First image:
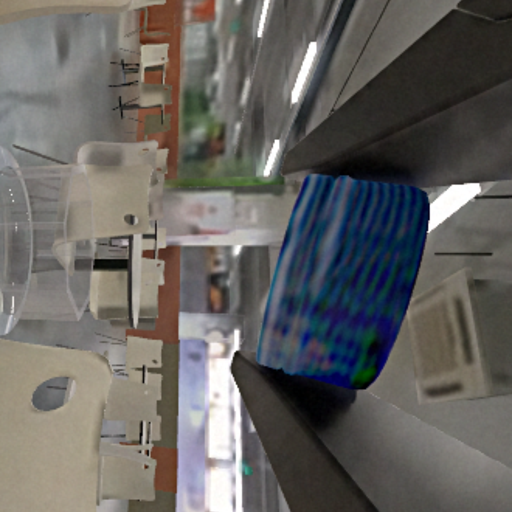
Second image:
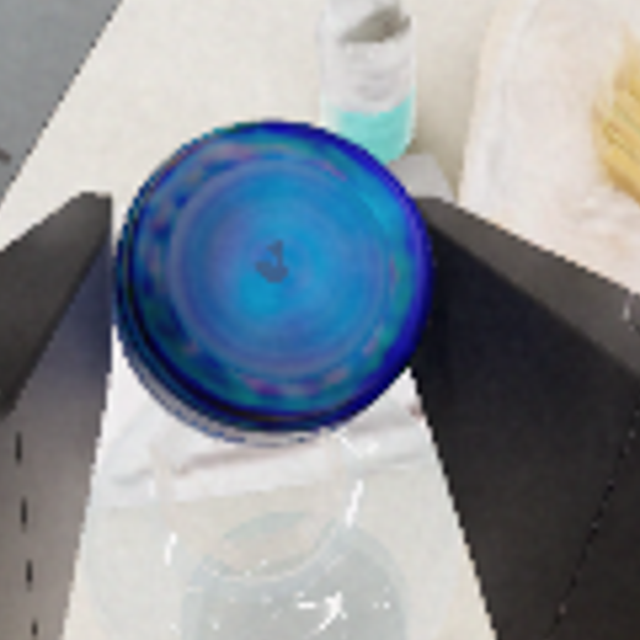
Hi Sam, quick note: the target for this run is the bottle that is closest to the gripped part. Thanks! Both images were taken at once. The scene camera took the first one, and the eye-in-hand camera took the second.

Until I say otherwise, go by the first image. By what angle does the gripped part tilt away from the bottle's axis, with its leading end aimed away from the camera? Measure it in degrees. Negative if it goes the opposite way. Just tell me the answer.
15
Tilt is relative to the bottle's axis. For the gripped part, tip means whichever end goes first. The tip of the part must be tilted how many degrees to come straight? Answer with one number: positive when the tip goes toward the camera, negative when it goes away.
+15°
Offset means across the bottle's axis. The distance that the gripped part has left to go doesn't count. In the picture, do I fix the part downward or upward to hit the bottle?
Fix it upward in the picture.
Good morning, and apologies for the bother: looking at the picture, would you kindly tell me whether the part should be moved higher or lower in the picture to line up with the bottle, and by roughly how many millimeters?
Higher, by 5 mm
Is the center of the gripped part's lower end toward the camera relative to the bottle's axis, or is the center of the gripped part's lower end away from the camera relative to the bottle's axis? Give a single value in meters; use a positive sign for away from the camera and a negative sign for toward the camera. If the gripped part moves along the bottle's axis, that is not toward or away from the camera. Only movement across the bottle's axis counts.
0.007
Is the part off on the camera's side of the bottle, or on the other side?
the other side
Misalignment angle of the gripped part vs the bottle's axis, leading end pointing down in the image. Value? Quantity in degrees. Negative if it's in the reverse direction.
-12
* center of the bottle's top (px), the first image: (81,242)
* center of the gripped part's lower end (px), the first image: (282,271)
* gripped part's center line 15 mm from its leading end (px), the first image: (390,292)
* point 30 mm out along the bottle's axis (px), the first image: (272,240)
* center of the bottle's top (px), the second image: (245,456)
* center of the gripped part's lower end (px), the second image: (260,300)
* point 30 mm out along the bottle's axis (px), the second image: (219,372)
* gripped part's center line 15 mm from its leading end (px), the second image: (279,267)
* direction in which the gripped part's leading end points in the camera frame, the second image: [-0.01, 0.34, 0.94]
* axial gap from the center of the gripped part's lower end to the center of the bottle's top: 0.033 m
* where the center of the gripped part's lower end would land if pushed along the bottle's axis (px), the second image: (280,407)
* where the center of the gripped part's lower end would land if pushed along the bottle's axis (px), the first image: (88,269)
